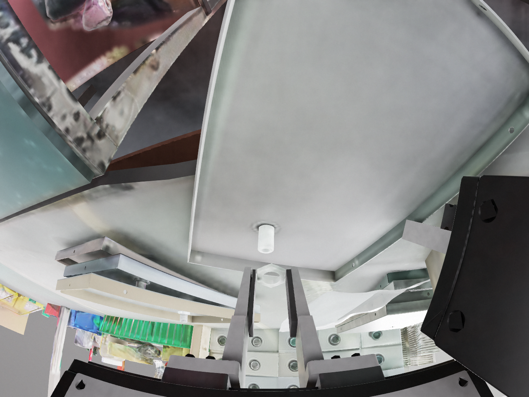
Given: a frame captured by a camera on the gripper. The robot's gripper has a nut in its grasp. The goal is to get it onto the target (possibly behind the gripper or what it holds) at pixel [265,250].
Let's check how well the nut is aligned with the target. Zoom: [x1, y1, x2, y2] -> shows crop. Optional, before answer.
[220, 230, 320, 330]
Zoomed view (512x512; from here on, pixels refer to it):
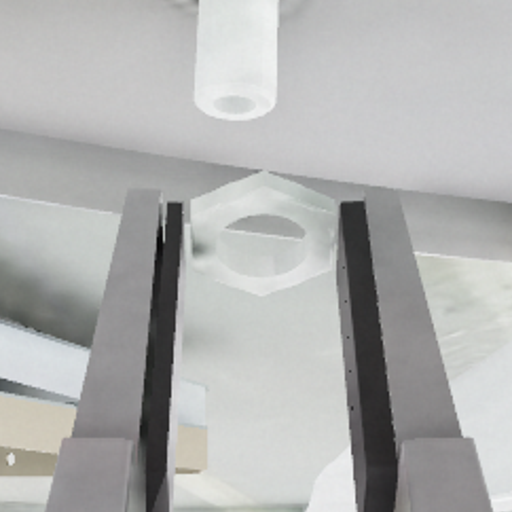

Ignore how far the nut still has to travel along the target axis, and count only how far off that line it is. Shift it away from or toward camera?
Away

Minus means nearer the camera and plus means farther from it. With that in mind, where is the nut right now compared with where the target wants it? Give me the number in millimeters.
-7.5 mm

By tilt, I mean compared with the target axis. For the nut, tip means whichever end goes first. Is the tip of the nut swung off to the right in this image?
No.

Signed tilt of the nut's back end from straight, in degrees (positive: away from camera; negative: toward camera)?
-24°

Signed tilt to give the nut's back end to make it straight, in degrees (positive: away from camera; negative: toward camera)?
+24°

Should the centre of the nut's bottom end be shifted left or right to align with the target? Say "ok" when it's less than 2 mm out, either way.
Left

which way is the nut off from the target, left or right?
right

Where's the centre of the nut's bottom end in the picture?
[262, 225]

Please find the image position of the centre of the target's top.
[234, 105]

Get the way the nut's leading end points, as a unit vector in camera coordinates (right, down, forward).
[0.00, -0.50, 0.87]

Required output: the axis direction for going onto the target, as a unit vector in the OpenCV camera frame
[0.04, -0.81, 0.59]

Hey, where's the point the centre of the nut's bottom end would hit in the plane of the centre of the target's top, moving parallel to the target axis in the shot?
[265, 81]

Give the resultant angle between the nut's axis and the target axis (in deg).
24°
